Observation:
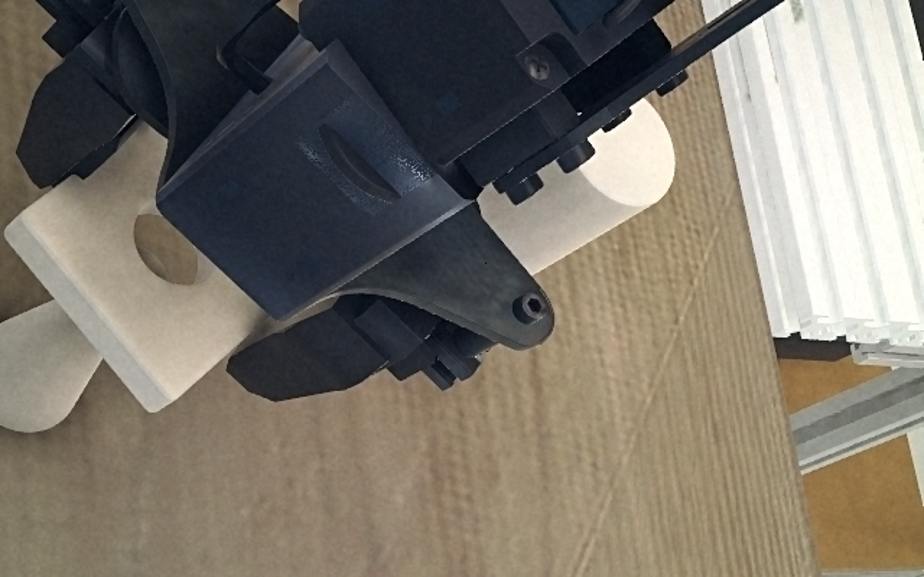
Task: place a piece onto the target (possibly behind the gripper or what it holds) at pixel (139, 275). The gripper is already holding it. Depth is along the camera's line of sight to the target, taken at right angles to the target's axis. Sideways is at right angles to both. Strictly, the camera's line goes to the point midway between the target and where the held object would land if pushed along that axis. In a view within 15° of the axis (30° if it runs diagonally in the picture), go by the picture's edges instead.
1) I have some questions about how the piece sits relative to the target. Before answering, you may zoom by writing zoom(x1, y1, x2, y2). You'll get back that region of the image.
zoom(0, 0, 440, 440)
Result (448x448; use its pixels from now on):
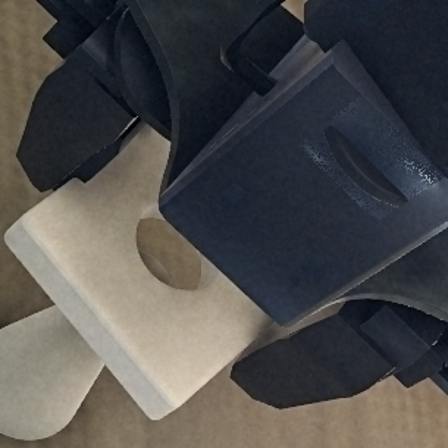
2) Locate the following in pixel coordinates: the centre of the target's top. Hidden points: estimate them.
(142, 280)
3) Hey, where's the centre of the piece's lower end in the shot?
(158, 265)
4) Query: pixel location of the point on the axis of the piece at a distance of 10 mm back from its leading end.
(182, 246)
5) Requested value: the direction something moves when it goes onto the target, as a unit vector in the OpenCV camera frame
[-0.54, 0.35, 0.77]
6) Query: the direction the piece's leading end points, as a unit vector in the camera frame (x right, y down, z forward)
[-0.56, 0.34, 0.76]
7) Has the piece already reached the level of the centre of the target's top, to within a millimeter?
yes
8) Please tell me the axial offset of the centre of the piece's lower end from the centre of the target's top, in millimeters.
0.8 mm
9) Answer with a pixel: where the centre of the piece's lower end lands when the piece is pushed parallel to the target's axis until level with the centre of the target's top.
(156, 266)
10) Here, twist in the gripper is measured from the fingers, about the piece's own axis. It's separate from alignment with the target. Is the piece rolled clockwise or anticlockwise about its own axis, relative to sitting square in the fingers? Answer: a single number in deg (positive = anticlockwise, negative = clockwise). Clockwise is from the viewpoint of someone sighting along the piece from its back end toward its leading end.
-8.7
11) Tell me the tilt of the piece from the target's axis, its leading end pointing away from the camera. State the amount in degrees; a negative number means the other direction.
-0.7
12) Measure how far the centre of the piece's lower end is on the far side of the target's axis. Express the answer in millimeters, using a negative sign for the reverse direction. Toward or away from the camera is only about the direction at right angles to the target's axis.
4.3
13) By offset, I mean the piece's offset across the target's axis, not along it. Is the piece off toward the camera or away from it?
away
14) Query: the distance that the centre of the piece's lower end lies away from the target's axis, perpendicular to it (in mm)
4.3 mm
